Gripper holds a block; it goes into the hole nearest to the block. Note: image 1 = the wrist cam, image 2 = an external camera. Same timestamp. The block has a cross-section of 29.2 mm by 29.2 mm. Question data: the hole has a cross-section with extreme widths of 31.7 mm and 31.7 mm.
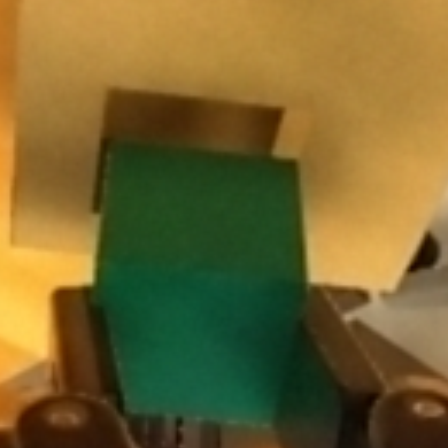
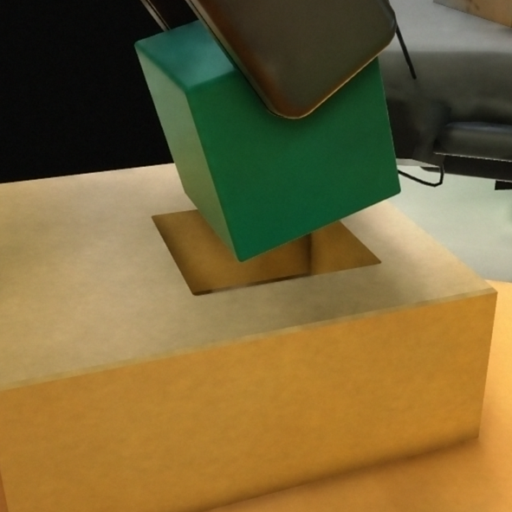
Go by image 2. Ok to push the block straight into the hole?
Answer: Not yet. Tilt the block's tail end 13° right and 7° away from the camera, pivoting on its leading end. Twist it 3° clockwise, as seen from its tail end. Move the block 4.8 mm left and 2.5 mm towards the camera. Then guide it straight in.
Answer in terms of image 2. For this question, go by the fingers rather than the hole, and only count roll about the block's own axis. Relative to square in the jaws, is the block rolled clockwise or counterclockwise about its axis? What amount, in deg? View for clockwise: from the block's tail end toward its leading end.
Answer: 0°
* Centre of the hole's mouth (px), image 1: (196,165)
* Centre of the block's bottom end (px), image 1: (195,222)
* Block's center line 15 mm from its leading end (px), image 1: (192,283)
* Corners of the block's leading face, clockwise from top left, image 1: (110,137), (299,157), (270,298), (99,281)
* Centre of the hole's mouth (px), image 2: (260,238)
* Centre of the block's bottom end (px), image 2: (287,194)
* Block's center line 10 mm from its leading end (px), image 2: (274,142)
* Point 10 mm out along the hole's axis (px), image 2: (259,184)
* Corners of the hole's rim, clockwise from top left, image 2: (150,215), (311,193), (383,263), (193,296)
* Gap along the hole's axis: 7.2 mm
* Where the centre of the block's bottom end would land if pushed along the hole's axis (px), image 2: (287,231)
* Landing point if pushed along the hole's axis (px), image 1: (196,187)
